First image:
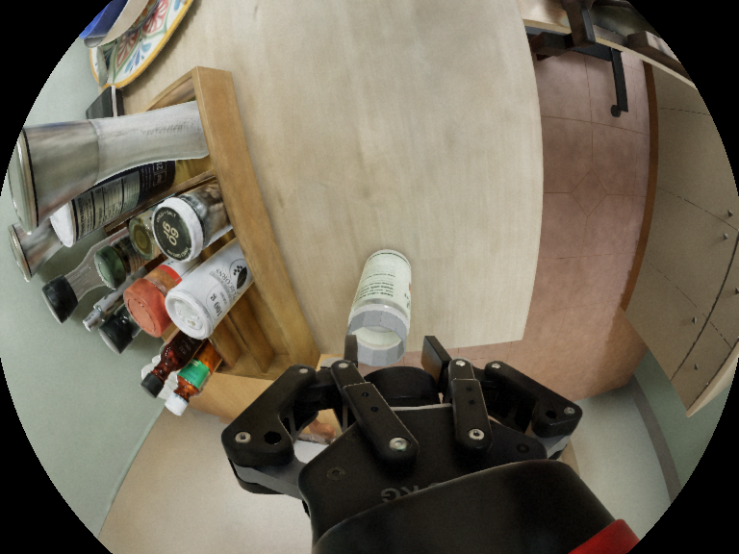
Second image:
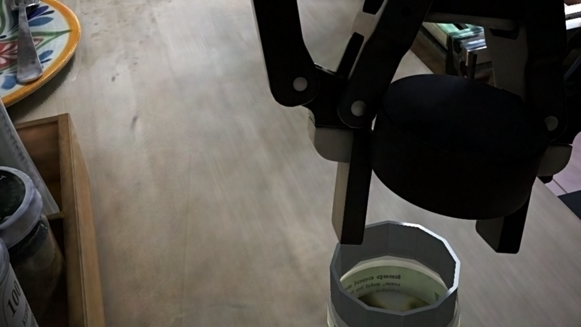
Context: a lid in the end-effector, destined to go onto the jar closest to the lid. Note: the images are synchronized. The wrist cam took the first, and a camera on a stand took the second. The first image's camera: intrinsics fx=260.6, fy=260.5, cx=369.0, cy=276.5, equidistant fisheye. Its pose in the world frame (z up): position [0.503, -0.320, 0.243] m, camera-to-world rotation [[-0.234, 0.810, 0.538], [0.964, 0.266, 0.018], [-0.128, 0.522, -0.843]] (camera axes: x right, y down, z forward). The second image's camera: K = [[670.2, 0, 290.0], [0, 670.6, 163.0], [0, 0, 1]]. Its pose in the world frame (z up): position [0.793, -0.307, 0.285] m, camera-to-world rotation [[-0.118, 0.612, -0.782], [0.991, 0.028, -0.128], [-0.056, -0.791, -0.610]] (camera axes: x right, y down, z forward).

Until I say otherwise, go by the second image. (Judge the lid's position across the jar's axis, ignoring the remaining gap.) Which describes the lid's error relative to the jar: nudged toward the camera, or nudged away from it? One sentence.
It's nudged away from the camera.

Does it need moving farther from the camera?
No.

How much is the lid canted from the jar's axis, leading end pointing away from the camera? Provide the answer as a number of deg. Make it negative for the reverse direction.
-4

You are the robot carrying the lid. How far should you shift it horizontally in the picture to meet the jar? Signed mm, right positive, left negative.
-14 mm

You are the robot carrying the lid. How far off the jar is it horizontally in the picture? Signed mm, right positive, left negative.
+14 mm

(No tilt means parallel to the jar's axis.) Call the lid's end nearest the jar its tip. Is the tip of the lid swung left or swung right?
It's swung left.

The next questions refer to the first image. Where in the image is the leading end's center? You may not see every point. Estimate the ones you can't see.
(394, 391)

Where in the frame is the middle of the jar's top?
(375, 347)

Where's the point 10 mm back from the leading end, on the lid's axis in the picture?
(396, 406)

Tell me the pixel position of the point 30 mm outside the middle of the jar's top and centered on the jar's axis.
(369, 382)

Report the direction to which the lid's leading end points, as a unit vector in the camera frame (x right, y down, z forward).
[-0.05, -0.51, 0.86]

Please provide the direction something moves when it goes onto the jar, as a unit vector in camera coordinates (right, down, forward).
[0.13, -0.52, 0.84]

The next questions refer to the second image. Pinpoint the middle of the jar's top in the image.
(395, 264)

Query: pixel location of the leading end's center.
(447, 169)

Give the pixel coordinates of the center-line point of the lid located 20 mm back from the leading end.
(465, 112)

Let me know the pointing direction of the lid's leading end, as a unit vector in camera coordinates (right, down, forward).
[-0.12, 0.81, 0.58]

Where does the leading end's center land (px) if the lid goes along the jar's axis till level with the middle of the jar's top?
(438, 254)

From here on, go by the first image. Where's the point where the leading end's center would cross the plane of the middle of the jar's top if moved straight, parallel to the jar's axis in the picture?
(397, 347)
